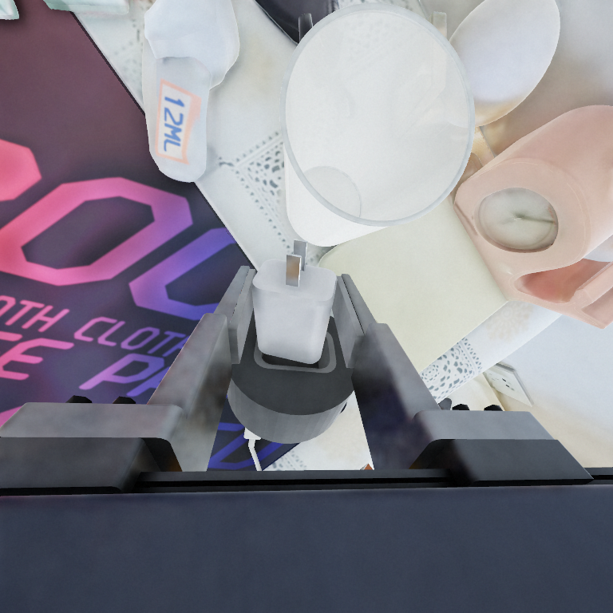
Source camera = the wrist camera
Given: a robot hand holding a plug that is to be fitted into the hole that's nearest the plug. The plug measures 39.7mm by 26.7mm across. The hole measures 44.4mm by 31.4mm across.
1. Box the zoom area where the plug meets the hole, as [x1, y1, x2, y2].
[210, 250, 390, 430]
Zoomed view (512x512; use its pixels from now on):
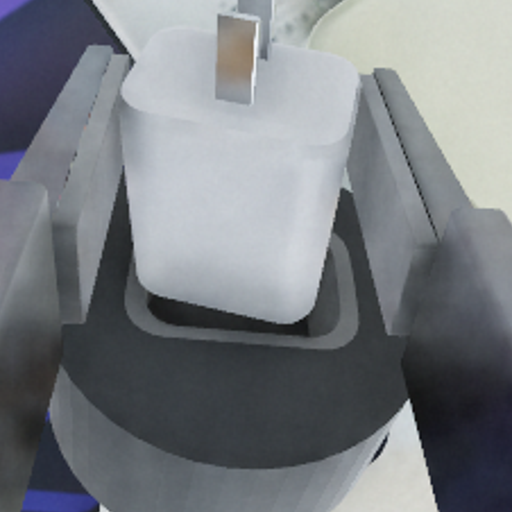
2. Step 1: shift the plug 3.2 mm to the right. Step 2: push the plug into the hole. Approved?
Not yet. Tilt the plug's back end 5 degrees to the right and 6 degrees further from the camera, pivoting on its leading end. Roll it 13 degrees anticlockwise, as seen from its back end. Then make that move, and push it straight in.
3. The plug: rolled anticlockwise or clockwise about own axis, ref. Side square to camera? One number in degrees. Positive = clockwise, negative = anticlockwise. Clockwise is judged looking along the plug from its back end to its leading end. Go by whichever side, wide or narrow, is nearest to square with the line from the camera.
+12
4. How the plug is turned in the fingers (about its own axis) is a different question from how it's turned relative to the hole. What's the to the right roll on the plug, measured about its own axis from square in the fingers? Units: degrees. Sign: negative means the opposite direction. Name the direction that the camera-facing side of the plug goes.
-14
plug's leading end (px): (232, 265)
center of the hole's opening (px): (245, 274)
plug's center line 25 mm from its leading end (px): (237, 192)
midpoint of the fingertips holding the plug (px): (241, 104)
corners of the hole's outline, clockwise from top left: (155, 215), (331, 234), (345, 340), (139, 322)
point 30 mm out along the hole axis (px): (268, 179)
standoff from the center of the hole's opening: 3.1 mm
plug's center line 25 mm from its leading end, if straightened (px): (250, 186)
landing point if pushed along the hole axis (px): (230, 274)
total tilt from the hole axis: 8 degrees
